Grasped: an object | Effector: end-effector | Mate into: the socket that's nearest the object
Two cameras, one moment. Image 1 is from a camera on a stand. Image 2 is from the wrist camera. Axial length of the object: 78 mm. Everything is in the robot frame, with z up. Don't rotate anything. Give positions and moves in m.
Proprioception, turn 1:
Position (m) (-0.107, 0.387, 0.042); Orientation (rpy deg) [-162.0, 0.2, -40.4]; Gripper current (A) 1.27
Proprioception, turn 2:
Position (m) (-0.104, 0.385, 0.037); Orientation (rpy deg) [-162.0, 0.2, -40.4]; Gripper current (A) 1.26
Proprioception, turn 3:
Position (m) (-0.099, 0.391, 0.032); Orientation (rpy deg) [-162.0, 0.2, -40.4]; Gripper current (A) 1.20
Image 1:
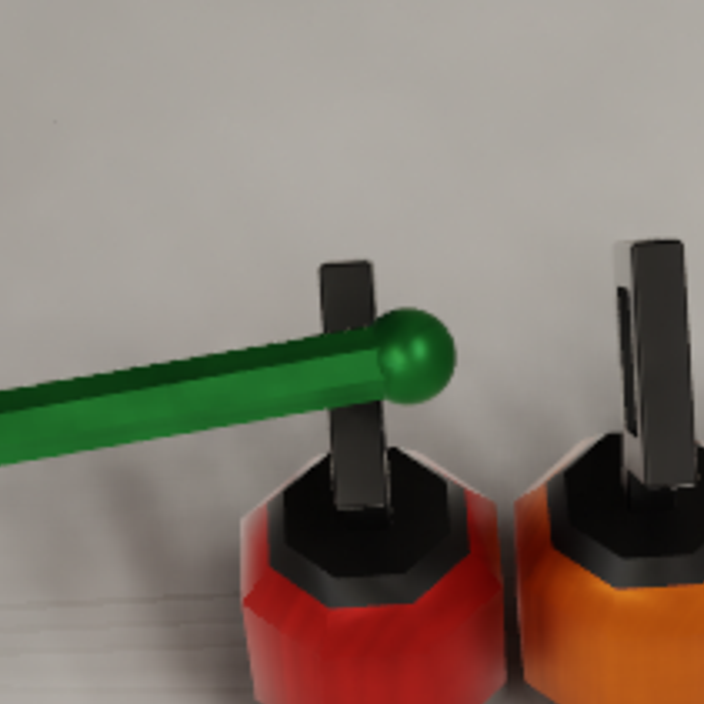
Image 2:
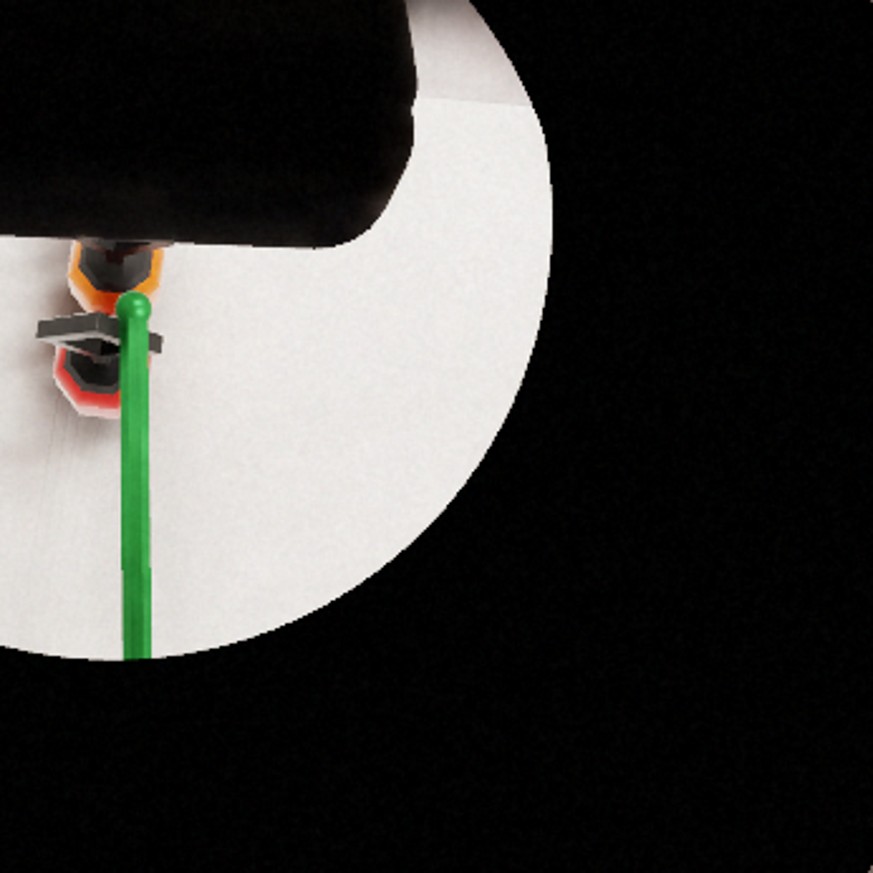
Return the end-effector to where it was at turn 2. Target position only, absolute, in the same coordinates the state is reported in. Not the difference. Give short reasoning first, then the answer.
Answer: Now at (-0.099, 0.391, 0.032)
Move by (-0.005, -0.006, 0.005)
x: -0.099 - 0.005 = -0.104
y: 0.391 - 0.006 = 0.385
z: 0.032 + 0.005 = 0.037
Answer: (-0.104, 0.385, 0.037)

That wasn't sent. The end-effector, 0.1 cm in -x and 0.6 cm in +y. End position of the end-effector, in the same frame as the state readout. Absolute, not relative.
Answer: (-0.100, 0.397, 0.032)
